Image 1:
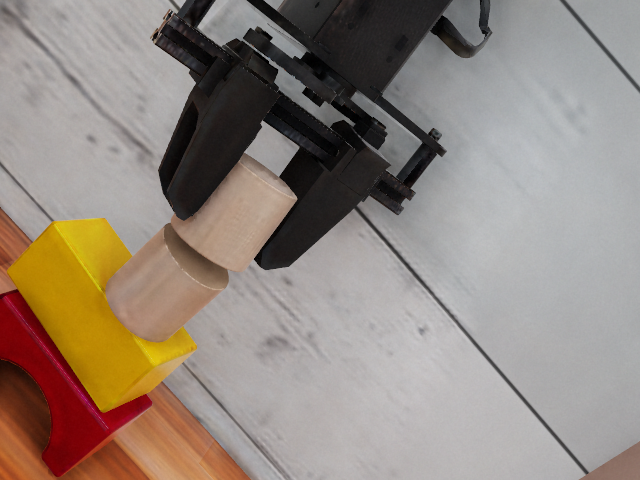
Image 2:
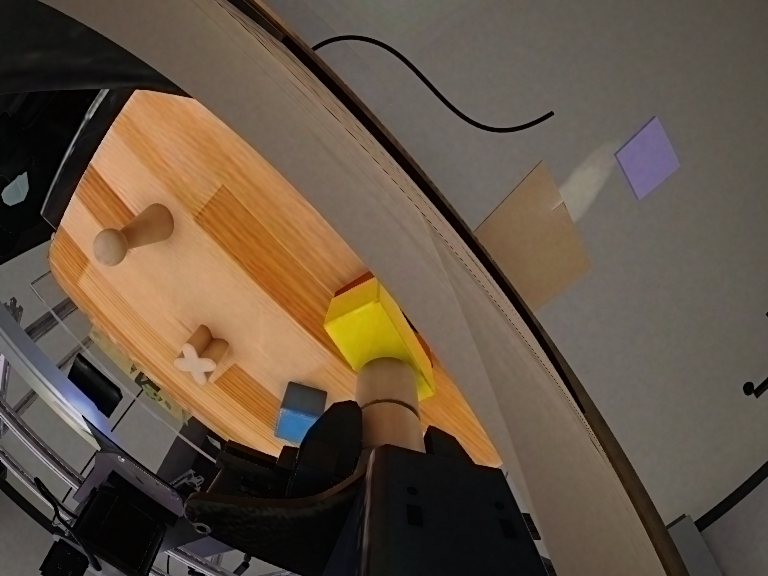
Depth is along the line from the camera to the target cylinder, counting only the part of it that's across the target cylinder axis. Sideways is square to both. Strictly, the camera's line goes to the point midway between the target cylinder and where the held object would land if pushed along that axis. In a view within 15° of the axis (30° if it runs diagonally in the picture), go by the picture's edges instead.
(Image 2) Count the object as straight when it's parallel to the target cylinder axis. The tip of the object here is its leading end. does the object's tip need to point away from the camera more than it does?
no
